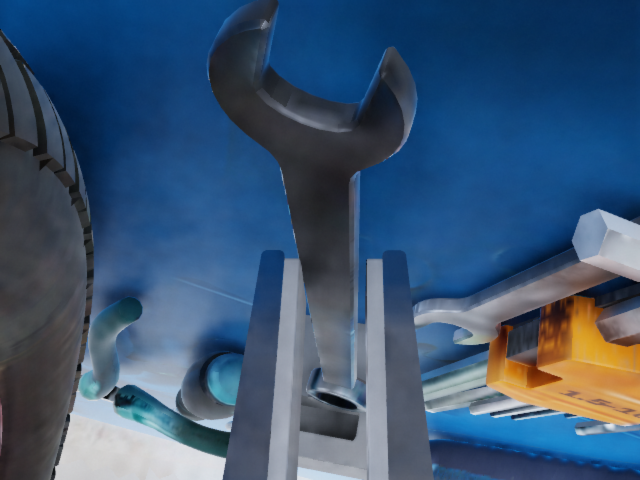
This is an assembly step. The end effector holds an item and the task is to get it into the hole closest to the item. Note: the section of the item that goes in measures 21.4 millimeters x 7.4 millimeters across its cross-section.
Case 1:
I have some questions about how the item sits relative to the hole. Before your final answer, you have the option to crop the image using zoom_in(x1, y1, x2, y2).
zoom_in(230, 260, 440, 470)
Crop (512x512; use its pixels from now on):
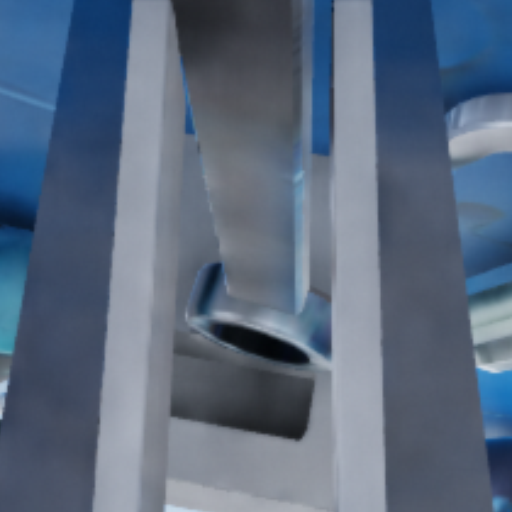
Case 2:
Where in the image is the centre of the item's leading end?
(271, 337)
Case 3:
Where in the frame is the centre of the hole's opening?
(221, 381)
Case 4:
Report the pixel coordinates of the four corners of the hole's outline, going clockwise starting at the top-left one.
(141, 323), (319, 355), (305, 441), (123, 407)
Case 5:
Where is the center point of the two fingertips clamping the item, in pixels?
(255, 49)
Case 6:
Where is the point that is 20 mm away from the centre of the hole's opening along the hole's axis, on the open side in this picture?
(210, 350)
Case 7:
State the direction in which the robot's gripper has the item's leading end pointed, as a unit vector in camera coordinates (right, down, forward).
[0.06, 0.46, 0.89]
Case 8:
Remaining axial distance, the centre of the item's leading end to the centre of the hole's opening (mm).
Hard to tell from nearly end-on: about 0 to 9 mm. A look from the side would help.
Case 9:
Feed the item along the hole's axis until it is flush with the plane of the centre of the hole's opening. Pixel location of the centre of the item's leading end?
(272, 344)
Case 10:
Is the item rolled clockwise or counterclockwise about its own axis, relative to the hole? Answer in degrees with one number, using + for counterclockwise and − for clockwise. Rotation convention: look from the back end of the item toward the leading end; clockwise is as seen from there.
-6
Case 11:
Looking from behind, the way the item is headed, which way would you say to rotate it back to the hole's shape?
Counterclockwise.
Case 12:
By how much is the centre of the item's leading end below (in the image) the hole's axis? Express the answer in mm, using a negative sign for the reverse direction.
-5.1
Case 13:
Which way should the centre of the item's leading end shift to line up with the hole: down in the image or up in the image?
Down
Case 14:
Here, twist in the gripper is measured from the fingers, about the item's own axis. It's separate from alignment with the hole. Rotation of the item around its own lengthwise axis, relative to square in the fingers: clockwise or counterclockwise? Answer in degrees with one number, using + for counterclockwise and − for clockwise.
-16
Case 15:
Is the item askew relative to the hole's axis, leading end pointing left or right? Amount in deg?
Left, 1 degree
